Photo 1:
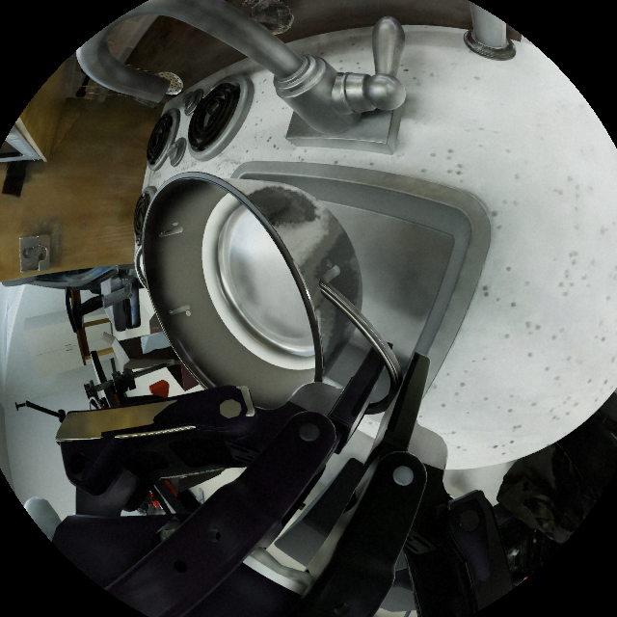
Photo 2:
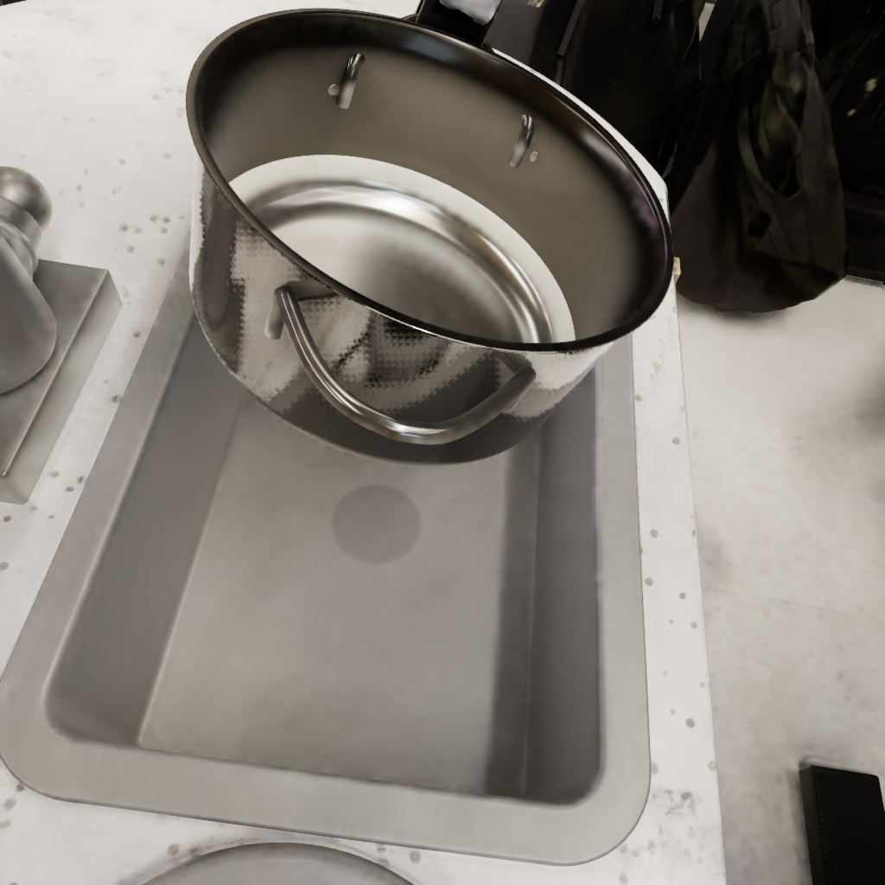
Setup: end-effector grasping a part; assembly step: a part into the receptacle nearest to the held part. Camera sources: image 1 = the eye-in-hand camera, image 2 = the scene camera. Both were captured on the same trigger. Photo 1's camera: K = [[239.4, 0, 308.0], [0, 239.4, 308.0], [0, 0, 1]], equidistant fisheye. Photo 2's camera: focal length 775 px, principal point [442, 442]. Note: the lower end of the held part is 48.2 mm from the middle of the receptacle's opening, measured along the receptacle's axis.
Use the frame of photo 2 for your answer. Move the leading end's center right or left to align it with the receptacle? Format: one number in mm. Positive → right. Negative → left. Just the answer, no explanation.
1.9
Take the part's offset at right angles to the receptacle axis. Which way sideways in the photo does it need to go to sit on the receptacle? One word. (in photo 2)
right
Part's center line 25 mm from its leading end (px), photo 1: [250, 290]
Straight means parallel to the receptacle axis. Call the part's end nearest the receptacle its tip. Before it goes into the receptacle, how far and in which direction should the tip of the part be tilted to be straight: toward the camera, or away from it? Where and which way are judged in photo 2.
3° away from the camera
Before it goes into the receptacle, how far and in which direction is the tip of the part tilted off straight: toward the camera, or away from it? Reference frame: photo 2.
3° toward the camera
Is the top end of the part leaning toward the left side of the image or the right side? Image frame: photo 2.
Right side
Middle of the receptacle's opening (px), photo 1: [304, 272]
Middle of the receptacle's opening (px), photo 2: [380, 437]
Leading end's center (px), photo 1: [277, 277]
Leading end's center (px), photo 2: [383, 320]
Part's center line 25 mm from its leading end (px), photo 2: [408, 261]
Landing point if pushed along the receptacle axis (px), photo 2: [377, 410]
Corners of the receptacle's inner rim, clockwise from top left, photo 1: [238, 173], [477, 216], [393, 415], [215, 307]
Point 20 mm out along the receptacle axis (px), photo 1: [289, 273]
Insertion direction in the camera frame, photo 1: [0.55, -0.16, 0.82]
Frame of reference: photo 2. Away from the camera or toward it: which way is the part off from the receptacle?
away
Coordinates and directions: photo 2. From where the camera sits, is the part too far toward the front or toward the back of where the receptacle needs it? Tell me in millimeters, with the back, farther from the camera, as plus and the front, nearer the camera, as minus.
+12.0 mm
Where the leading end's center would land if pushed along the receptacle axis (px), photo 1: [317, 273]
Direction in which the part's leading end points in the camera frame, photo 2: [-0.34, 0.56, 0.75]
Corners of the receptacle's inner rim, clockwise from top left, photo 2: [239, 197], [597, 254], [601, 813], [29, 735]
